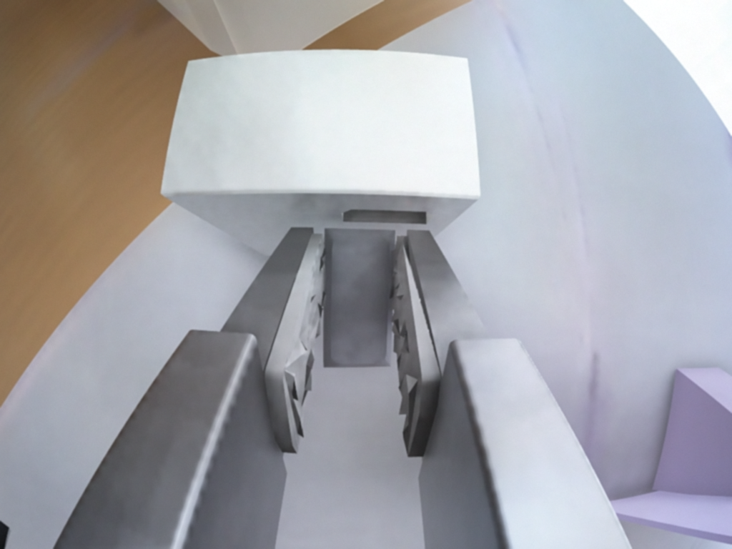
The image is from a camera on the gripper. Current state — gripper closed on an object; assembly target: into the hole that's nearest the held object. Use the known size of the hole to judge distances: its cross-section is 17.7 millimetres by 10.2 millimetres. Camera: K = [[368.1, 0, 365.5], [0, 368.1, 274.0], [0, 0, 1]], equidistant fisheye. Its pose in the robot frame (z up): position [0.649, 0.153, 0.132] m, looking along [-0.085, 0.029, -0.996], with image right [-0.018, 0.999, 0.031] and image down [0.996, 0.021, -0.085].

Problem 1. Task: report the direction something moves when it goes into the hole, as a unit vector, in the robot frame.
[-1.00, 0.00, 0.00]
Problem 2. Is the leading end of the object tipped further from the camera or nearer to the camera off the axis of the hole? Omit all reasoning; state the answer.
Nearer
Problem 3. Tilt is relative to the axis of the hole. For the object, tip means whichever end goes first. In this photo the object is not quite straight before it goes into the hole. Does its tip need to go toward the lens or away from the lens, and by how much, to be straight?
Away from the lens, 10°
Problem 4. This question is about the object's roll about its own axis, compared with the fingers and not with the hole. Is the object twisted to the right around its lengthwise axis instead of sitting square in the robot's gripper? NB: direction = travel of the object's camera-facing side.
Yes
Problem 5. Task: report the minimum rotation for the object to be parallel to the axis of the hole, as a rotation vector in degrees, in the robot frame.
[0, -10, 0]
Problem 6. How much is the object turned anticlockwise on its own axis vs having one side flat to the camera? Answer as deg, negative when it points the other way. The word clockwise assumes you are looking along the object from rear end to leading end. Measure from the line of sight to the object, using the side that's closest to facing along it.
-7
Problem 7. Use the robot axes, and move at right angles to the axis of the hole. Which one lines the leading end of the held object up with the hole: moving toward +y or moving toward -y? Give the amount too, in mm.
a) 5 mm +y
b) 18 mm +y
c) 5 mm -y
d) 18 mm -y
a
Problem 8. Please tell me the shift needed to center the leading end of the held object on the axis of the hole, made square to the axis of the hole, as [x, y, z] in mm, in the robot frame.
[0.0, 5.3, 2.4]
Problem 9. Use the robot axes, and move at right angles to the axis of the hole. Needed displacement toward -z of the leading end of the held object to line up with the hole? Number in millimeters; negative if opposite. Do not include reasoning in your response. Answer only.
-2
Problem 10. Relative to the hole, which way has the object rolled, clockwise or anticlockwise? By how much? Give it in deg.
Clockwise, 6°
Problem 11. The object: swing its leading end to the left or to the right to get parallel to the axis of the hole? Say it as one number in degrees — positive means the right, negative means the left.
0
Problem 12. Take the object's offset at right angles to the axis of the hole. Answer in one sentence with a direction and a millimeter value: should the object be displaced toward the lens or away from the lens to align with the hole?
It should be displaced 2 mm toward the lens.
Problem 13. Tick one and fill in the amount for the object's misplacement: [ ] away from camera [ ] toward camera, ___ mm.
Away from camera, 2 mm
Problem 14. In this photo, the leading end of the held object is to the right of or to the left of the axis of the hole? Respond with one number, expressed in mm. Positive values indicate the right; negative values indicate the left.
-5
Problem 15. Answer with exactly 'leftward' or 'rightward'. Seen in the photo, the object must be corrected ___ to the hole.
rightward
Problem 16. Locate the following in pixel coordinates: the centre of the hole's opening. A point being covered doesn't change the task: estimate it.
(387, 217)
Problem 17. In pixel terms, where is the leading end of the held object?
(359, 229)
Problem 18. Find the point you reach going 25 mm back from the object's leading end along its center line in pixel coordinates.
(357, 350)
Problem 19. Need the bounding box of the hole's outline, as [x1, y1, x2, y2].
[341, 209, 433, 223]
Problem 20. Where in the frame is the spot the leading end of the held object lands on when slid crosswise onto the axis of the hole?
(387, 227)
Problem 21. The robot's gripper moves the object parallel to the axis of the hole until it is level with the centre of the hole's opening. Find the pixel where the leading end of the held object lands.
(359, 219)
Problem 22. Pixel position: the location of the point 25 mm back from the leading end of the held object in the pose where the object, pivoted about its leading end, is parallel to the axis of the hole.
(357, 354)
